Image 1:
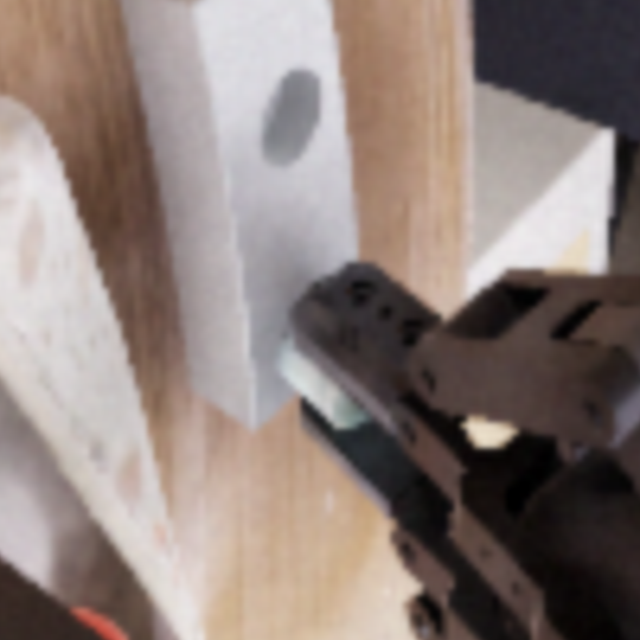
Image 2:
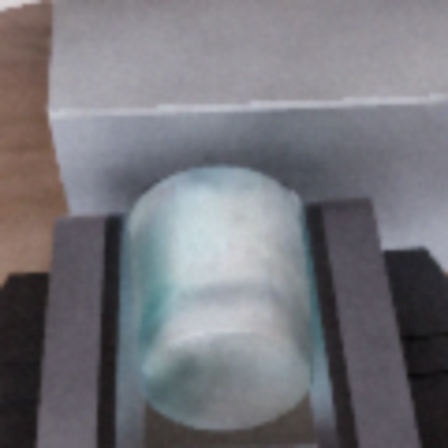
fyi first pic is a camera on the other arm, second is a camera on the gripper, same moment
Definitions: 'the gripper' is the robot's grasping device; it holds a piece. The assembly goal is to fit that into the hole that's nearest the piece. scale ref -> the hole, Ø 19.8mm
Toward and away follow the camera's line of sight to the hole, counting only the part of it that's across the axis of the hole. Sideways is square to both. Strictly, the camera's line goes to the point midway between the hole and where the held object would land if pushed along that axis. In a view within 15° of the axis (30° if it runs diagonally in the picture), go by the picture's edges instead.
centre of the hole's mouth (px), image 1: (313, 321)
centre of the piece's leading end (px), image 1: (313, 341)
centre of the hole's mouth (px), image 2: (212, 218)
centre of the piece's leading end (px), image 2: (216, 231)
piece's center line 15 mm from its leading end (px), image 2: (224, 343)
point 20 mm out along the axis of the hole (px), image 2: (223, 387)
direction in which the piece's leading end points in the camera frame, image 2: [-0.08, -0.61, 0.79]
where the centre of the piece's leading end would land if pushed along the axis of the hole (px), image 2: (214, 197)
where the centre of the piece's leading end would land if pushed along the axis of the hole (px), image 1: (300, 333)
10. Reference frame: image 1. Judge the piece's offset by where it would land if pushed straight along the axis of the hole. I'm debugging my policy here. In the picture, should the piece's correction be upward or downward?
Upward
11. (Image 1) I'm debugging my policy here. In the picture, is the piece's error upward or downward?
Downward
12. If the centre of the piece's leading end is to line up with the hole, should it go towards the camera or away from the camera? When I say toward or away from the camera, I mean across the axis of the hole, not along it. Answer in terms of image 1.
away
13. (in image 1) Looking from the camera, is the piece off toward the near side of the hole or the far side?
Near side
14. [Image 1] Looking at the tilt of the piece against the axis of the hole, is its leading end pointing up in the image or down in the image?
up
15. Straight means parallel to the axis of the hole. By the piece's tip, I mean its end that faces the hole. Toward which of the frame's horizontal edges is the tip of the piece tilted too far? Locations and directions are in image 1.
Toward the top edge
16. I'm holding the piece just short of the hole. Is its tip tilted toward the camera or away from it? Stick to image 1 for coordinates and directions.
Away from the camera.
